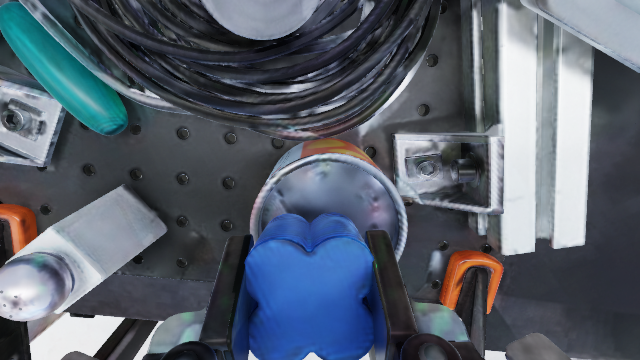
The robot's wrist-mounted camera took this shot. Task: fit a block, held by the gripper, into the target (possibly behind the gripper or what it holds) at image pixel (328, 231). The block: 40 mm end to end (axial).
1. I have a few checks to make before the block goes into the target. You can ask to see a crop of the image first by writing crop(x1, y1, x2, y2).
crop(180, 20, 520, 360)
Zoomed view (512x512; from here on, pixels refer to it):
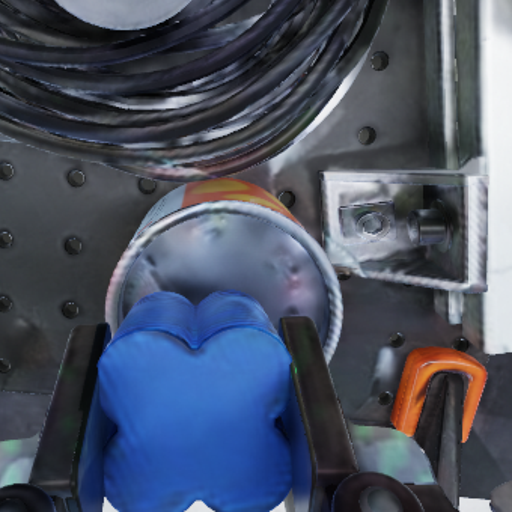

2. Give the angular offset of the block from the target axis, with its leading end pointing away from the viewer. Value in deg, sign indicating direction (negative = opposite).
10

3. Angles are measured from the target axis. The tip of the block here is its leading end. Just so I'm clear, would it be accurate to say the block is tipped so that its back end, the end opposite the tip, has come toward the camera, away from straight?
Yes

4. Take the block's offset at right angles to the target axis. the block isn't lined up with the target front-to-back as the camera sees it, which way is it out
back, away from the camera

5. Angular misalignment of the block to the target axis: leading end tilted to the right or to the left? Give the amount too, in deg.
Left, 1°
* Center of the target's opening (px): [224, 318]
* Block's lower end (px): [197, 360]
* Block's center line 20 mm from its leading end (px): [197, 387]
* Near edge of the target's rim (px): [219, 214]
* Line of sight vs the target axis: 23°
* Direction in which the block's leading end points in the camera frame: [-0.02, -0.07, 1.00]
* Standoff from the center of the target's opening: 8 mm
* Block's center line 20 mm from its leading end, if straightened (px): [197, 402]
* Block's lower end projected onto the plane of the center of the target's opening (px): [197, 346]
